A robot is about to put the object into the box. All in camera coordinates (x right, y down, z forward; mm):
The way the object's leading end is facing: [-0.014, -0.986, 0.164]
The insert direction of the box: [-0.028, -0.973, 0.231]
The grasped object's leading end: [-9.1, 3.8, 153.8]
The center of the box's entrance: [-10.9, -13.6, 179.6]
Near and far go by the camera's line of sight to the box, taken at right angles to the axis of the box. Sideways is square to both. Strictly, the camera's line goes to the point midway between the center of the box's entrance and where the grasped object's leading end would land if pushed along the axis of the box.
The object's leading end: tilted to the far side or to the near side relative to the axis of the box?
Near side
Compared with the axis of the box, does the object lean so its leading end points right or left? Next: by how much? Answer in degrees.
Right, 1 deg
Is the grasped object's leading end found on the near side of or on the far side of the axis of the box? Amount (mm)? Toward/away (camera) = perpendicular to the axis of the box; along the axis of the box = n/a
Near side, 21 mm
